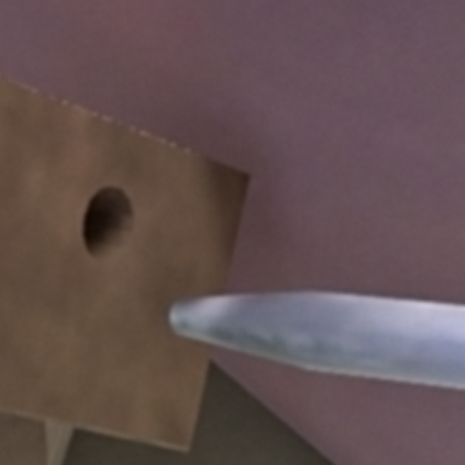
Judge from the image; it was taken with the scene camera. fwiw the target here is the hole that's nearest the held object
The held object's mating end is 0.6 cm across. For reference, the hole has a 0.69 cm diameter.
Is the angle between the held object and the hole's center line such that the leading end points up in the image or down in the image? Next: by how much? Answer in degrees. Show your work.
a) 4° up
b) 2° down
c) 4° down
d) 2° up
Leading end at [181, 316]
20 mm back along its center line: [354, 332]
If it were straight, that would be at [360, 351]
The difference has a component of 18.2 px up in the image
At about 11.95 px/mm, that's 18.2 / 11.95 = 1.5 mm
Its back end leans asin(1.5 / 20) = 4° that way, so its leading end points down in the image
Answer: c
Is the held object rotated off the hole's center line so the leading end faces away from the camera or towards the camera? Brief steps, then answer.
Leading end at [181, 316]
20 mm back along its center line: [354, 332]
If it were straight, that would be at [360, 351]
The difference has a component of 8.7 px towards the camera
At about 6.78 px/mm, that's 8.7 / 6.78 = 1.3 mm
Its back end leans asin(1.3 / 20) = 4° that way, so its leading end points away from the camera
Answer: away
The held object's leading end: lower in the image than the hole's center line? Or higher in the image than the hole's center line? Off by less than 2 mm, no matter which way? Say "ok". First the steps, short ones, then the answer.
Leading end at [181, 316], hole at [108, 224]
Gap along the axis ≈ 6.6 mm
Pushed straight in, it lands at [126, 306]
Its miss has a component of 77.3 px down in the image
Scale that way ≈ 11.2 px/mm
Offset = 77.3 / 11.2 = 6.9 mm
Answer: lower
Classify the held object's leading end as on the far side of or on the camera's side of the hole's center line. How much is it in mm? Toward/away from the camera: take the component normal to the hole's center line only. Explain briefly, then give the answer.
Leading end at [181, 316], hole at [108, 224]
Gap along the axis ≈ 6.6 mm
Pushed straight in, it lands at [126, 306]
Its miss has a component of 31.5 px away from the camera
Scale that way ≈ 7.29 px/mm
Offset = 31.5 / 7.29 = 4.3 mm
Answer: far side, 4.3 mm
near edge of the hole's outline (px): [82, 219]
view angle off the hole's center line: 48°
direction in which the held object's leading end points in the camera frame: [-0.75, -0.17, 0.64]
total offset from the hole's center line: 8.1 mm
